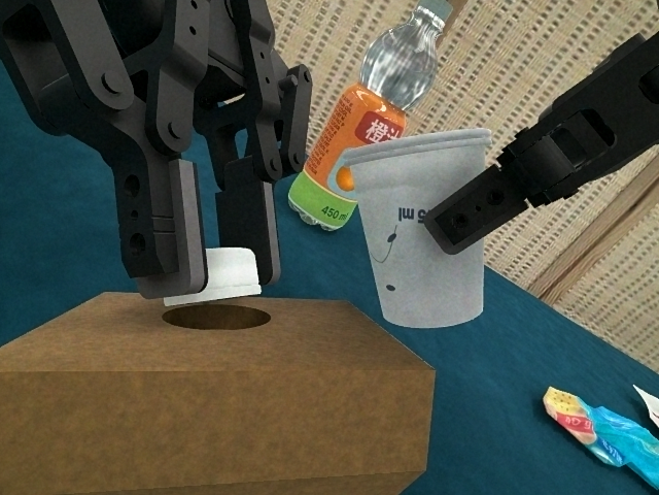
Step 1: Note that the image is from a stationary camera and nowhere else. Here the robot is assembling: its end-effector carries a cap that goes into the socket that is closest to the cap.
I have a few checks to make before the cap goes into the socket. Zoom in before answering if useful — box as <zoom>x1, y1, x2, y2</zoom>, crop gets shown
<zoom>110, 160, 350, 400</zoom>
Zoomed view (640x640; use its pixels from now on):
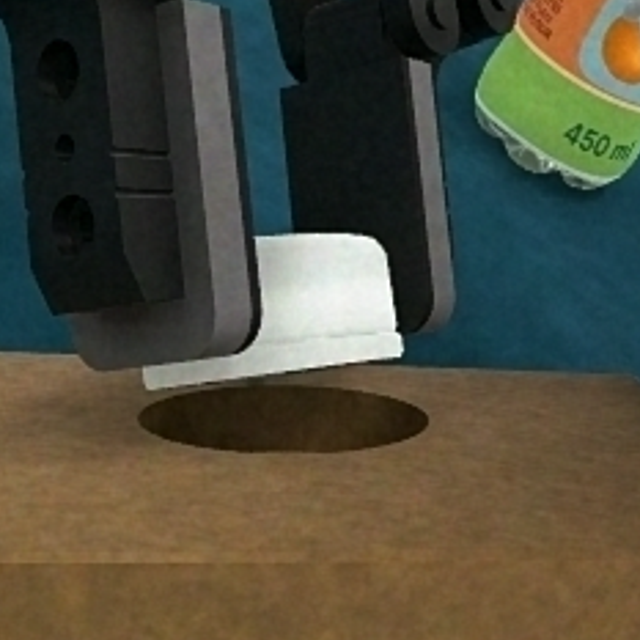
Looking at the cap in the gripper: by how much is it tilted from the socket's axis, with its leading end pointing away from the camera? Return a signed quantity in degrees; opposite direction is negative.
-11
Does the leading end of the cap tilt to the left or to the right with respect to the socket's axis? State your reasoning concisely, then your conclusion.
Leading end at (279, 377)
10 mm back along its center line: (270, 297)
If it were straight, that would be at (284, 297)
The difference has a component of 14.5 px to the left
At about 8.32 px/mm, that's 14.5 / 8.32 = 1.7 mm
Its back end leans asin(1.7 / 10) = 10° that way, so its leading end points to the right
Final answer: Right
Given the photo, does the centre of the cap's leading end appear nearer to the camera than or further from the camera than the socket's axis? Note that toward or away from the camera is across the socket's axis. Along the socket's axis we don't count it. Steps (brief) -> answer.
Leading end at (279, 377), socket at (288, 415)
Gap along the axis ≈ 5.4 mm
Pushed straight in, it lands at (276, 419)
Its miss has a component of 4.6 px nearer to the camera
Scale that way ≈ 1.94 px/mm
Offset = 4.6 / 1.94 = 2.4 mm
Final answer: Nearer
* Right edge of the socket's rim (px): (429, 417)
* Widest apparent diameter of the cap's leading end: 260 px
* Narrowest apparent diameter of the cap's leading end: 4 px
